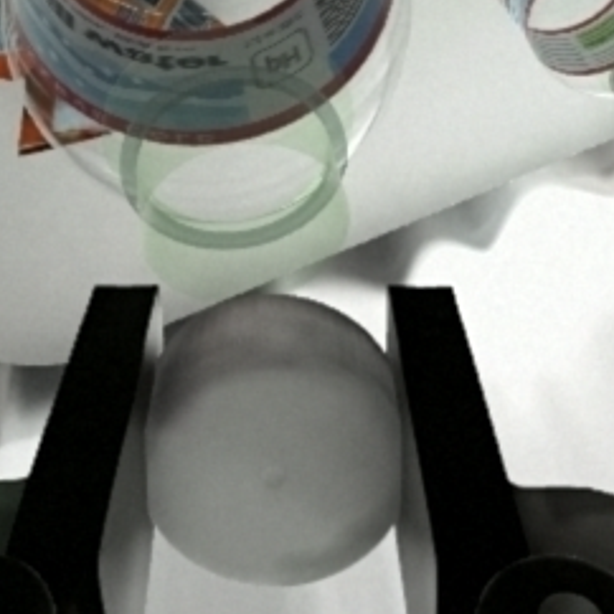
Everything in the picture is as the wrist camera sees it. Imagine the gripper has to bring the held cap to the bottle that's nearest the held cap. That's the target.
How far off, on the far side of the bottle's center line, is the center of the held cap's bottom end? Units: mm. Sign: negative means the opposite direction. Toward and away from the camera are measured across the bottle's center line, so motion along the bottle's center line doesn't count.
12.6
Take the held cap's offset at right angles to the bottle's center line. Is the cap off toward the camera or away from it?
away
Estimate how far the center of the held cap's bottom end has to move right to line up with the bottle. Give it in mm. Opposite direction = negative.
0.0
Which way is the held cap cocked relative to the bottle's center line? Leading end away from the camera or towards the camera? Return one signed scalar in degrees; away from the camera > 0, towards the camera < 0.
19
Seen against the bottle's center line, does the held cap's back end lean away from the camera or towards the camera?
towards
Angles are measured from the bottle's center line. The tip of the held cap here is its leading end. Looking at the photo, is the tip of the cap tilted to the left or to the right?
To the right.
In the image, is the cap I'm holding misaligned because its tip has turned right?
Yes
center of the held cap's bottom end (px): (273,408)
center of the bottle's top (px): (235,167)
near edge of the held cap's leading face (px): (260,294)
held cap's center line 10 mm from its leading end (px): (273,470)
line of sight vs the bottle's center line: 40°
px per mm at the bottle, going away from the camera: 6.4
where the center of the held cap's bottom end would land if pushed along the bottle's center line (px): (247,242)
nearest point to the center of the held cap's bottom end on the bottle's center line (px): (261,329)
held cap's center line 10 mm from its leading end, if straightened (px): (287,494)
